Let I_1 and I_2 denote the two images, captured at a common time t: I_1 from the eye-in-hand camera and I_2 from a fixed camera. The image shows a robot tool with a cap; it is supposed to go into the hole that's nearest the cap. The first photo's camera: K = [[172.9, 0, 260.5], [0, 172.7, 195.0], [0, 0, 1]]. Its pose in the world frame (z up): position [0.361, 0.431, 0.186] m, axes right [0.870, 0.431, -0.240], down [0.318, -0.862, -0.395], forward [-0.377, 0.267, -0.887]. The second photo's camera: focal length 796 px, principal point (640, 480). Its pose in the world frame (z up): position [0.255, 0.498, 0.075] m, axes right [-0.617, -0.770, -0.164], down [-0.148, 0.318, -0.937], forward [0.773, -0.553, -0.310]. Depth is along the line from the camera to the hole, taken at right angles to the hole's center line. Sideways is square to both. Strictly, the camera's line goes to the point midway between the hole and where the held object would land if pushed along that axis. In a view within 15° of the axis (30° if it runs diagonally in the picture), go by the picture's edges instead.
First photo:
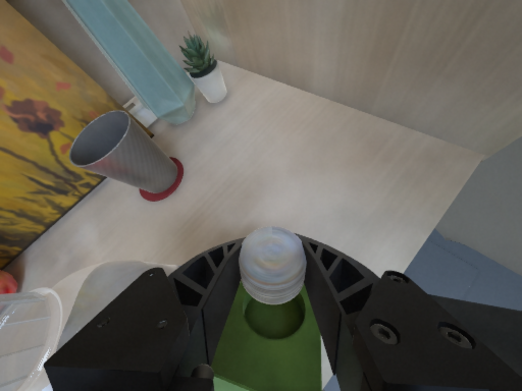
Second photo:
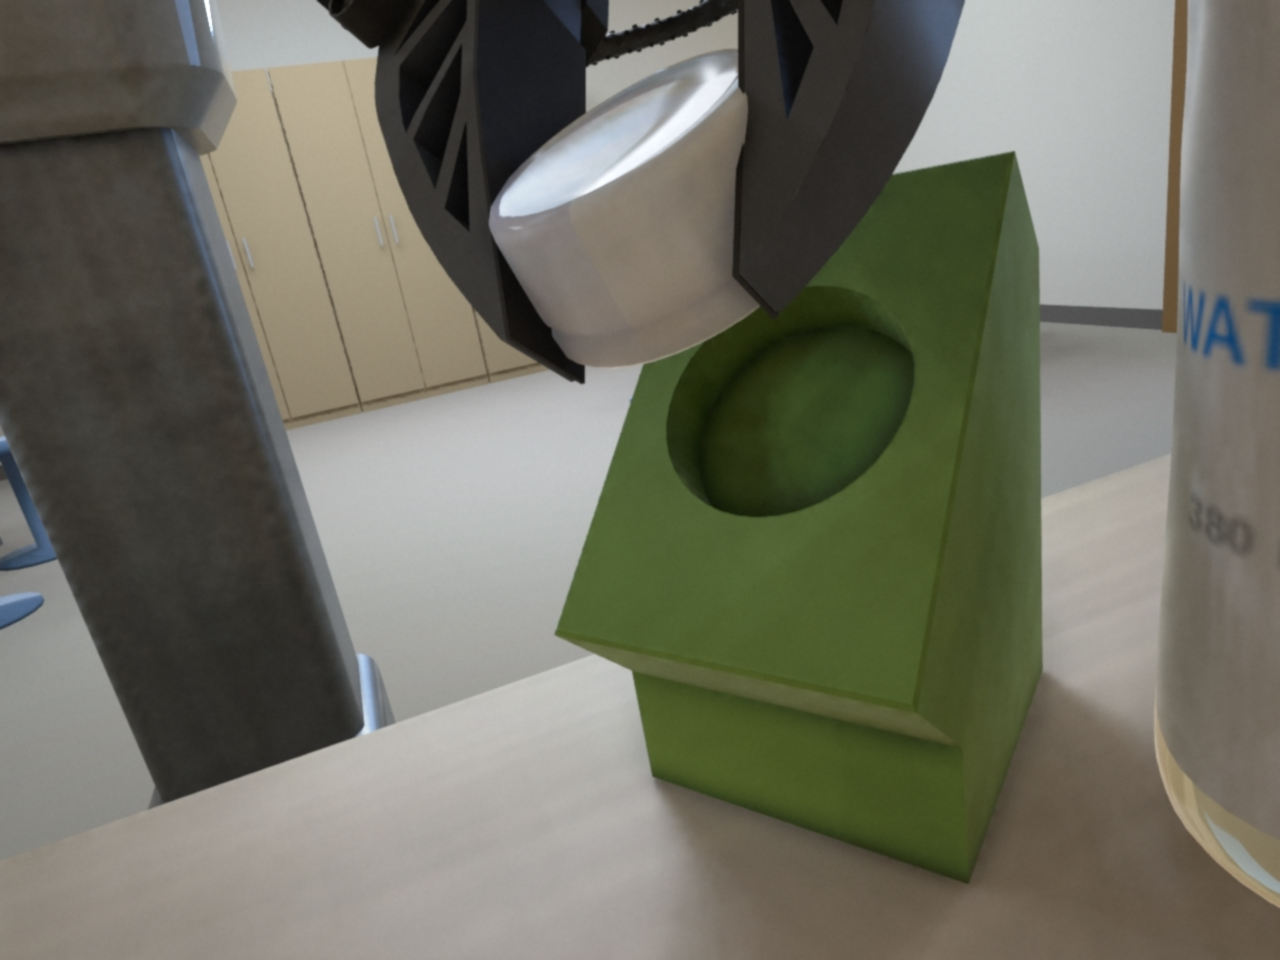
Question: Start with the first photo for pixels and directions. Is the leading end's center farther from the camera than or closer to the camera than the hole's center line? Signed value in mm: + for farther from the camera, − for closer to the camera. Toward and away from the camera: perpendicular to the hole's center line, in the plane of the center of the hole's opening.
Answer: -0.6
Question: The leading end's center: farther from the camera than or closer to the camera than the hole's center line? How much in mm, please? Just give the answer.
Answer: closer, 0.6 mm
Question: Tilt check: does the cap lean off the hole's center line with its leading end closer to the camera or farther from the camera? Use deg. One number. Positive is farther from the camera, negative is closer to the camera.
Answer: +17
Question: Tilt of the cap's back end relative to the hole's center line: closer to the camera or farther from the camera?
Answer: closer
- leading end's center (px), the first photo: (272, 269)
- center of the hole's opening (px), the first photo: (273, 303)
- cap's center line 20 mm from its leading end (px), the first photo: (272, 251)
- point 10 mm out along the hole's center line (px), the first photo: (273, 294)
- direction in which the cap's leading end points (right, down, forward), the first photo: [0.05, 0.77, 0.64]
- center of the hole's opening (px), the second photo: (779, 395)
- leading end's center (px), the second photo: (687, 270)
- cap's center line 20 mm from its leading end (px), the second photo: (615, 138)
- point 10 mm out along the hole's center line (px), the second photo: (754, 364)
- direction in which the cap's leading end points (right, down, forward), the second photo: [0.48, 0.67, 0.57]
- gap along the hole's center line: 33.3 mm
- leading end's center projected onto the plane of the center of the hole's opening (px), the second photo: (782, 392)
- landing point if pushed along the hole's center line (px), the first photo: (272, 304)
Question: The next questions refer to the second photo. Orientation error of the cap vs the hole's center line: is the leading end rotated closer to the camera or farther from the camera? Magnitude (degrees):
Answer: closer, 15°
